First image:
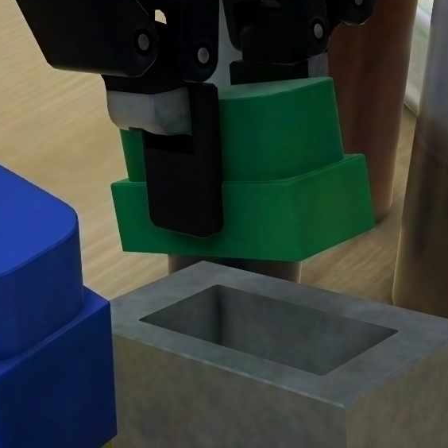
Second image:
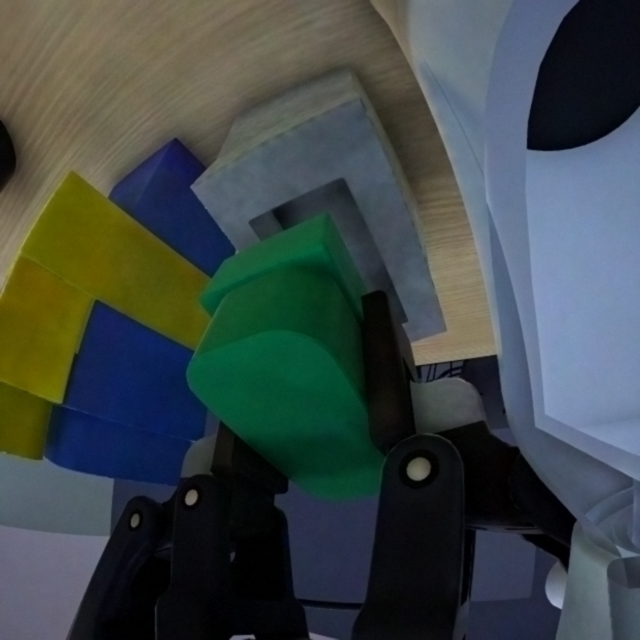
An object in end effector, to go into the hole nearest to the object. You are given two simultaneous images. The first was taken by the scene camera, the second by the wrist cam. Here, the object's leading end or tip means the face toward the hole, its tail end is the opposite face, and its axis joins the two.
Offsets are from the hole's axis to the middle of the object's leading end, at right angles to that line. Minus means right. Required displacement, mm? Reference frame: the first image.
-4 mm
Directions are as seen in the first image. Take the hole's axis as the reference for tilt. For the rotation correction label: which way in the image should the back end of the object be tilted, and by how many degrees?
Right, 5°
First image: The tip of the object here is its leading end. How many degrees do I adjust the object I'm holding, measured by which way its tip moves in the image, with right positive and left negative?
-5°
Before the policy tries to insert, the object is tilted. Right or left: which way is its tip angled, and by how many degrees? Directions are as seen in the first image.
Right, 5 degrees
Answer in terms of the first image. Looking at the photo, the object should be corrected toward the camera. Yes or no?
No
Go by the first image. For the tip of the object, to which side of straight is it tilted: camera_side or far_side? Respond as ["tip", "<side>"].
["tip", "camera_side"]
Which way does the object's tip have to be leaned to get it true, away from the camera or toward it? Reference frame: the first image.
Away
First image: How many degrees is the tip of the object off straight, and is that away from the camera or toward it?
6°, toward the camera
